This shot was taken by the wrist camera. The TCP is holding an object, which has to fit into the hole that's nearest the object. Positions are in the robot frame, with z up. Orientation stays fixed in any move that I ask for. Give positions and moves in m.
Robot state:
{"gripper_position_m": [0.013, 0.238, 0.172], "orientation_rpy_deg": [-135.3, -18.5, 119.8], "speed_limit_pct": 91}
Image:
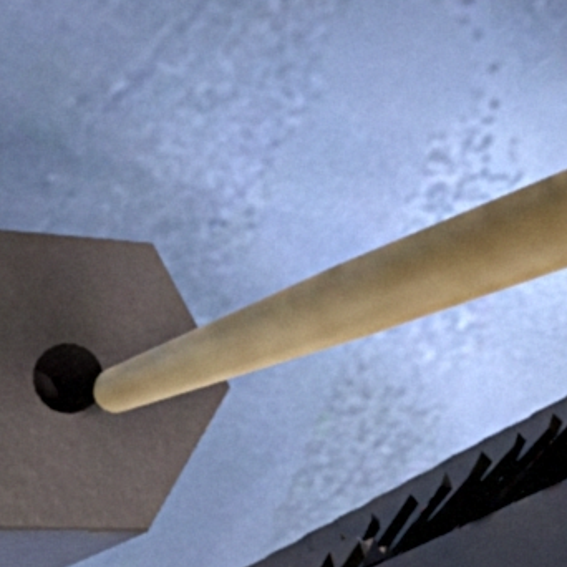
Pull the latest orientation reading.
[-135.3, -18.5, 119.8]
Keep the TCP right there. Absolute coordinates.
[0.013, 0.238, 0.172]
